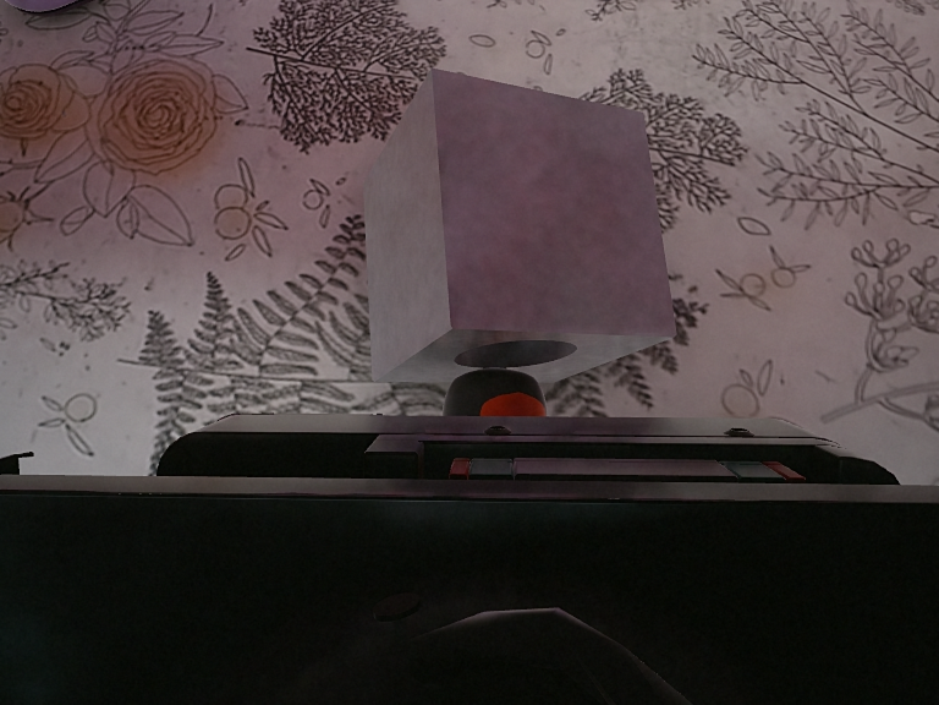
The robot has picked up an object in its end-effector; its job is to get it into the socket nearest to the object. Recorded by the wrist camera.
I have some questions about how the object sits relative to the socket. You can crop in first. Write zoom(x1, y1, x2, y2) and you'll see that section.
zoom(320, 210, 610, 500)
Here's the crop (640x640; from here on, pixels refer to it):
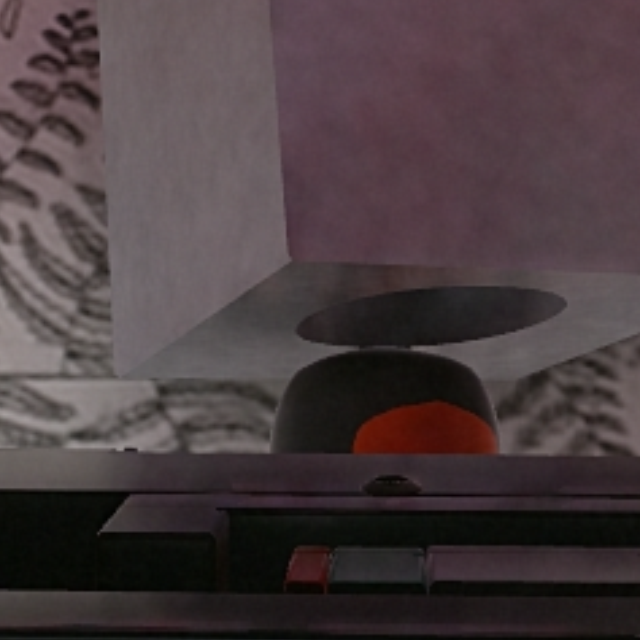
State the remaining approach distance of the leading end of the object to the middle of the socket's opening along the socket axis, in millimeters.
2 mm
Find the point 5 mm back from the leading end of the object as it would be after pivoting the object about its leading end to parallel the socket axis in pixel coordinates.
[387, 402]
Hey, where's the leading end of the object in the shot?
[383, 353]
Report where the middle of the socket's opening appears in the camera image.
[430, 319]
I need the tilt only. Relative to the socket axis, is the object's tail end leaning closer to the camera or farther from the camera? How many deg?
closer, 2 deg
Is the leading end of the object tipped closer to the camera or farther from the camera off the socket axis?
farther
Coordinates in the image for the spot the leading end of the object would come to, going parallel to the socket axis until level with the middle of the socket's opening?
[381, 329]
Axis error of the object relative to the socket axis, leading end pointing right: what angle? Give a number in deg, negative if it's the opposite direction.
4
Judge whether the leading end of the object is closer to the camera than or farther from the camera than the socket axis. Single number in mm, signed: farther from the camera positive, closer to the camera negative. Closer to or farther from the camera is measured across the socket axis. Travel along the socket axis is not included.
2
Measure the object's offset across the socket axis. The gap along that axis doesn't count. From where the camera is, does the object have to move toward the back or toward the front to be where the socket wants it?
front
